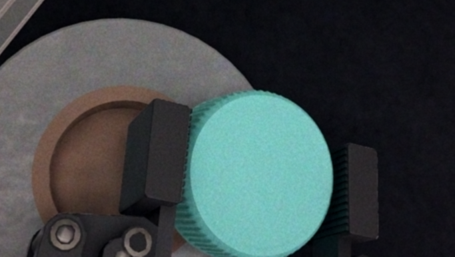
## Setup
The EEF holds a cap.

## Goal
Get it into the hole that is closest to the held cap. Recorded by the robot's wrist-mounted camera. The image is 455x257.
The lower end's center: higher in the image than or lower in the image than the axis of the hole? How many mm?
lower, 2.3 mm
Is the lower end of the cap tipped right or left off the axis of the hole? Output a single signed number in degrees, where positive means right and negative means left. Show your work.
Lower end at x=235, y=176
10 mm back along its center line: x=255, y=174
If it were straight, that would be at x=248, y=169
The difference has a component of 7.9 px right
At about 4.83 px/mm, that's 7.9 / 4.83 = 1.6 mm
Its top leans asin(1.6 / 10) = 9° that way, so its lower end points left
Final answer: -9
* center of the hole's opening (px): x=125, y=172
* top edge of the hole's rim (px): x=128, y=100
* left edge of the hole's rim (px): x=49, y=170
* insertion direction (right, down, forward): [-0.22, 0.30, 0.93]
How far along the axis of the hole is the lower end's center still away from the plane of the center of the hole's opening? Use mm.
Can't tell exactly from nearly end-on: probably 4 to 20 mm. A look from the side would help.
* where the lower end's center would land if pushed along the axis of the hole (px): x=216, y=185
